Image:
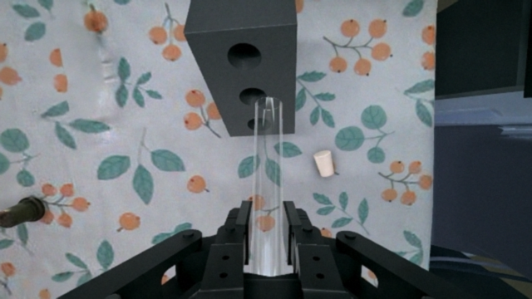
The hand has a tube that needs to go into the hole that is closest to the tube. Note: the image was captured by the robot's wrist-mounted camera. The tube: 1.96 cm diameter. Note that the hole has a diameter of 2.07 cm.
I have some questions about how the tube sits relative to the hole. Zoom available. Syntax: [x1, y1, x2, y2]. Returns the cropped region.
[210, 50, 350, 190]
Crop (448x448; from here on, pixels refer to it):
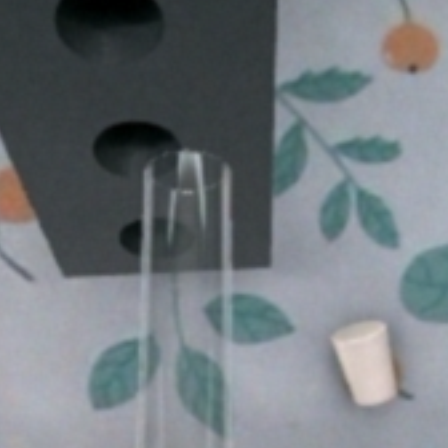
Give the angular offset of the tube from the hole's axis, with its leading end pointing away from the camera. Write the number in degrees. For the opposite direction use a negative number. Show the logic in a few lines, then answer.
If it were straight, the tube would be seen about 52° from end-on
It's seen about 61° from end-on
Its rear end leans 61 - 52 = 9° away from the camera, so its leading end points towards the camera
So: -9
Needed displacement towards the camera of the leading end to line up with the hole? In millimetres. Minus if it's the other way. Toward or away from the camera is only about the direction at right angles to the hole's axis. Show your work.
Leading end at [187, 171], hole at [137, 151]
Gap along the axis ≈ 4.5 mm
Pushed straight in, it lands at [187, 156]
Its miss has a component of 3.7 px away from the camera
Scale that way ≈ 2.77 px/mm
Offset = 3.7 / 2.77 = 1.3 mm
So: 1.3
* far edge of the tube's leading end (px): [185, 191]
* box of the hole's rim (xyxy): [92, 121, 182, 179]
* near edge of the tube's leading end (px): [189, 149]
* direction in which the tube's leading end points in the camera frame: [0.01, -0.95, 0.31]
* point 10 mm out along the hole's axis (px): [136, 186]
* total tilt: 9 deg
